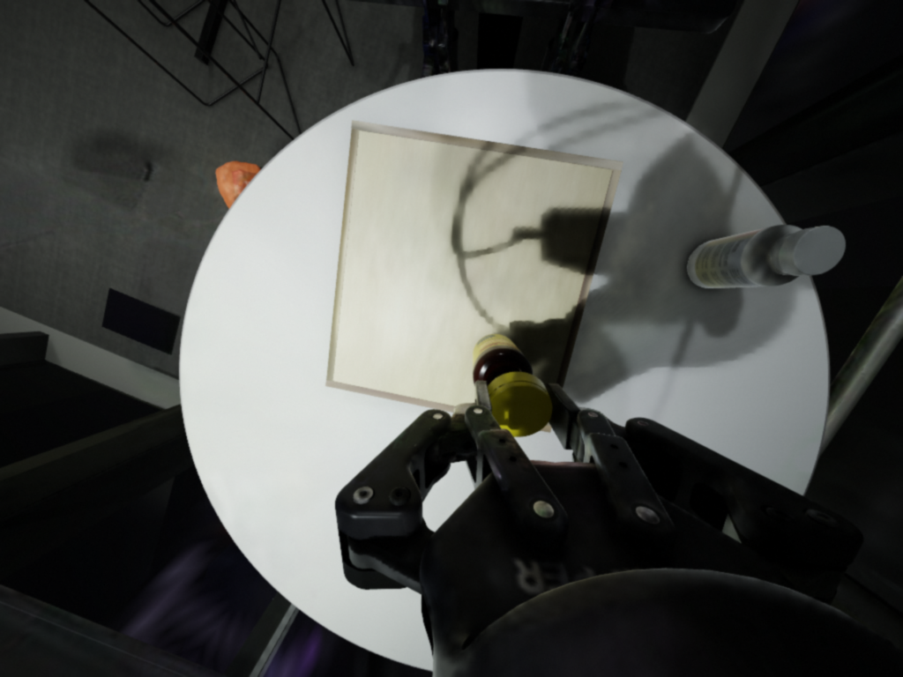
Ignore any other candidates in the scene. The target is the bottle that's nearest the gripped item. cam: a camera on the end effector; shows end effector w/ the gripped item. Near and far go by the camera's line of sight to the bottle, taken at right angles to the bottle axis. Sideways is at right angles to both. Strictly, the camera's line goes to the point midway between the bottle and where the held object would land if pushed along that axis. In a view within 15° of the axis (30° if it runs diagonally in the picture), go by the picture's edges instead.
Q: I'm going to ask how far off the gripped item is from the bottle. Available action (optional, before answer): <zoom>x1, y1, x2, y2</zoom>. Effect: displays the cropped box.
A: <zoom>460, 310, 590, 440</zoom>
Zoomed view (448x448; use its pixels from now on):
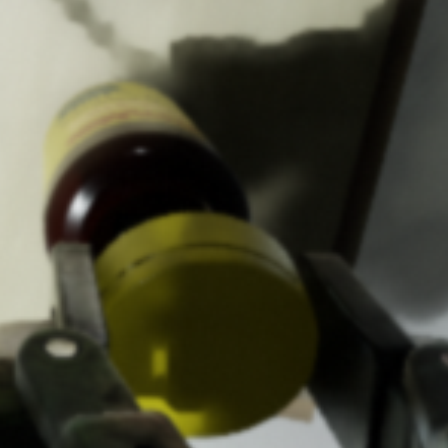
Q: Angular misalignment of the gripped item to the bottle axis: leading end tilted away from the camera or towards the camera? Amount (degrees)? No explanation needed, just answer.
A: towards, 14 degrees
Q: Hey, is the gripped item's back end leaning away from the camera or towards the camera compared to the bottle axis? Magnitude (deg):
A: away, 14 degrees
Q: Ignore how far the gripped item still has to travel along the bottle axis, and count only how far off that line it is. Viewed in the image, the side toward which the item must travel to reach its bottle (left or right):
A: Left
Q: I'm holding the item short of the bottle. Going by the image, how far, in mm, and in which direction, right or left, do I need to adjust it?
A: 3 mm, left
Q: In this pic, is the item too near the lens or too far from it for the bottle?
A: Too near
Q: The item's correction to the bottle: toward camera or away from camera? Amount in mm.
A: Away from camera, 3 mm.
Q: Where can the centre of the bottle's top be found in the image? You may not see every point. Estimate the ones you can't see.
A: [158, 261]
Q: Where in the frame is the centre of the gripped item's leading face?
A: [189, 303]
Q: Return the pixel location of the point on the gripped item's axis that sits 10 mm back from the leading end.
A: [198, 338]
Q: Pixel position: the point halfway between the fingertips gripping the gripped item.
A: [188, 297]
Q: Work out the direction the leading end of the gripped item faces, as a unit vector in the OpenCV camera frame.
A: [0.05, -0.41, 0.91]
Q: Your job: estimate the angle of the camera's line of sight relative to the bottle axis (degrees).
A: 21 degrees
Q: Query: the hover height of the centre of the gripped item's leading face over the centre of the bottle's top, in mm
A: 33 mm
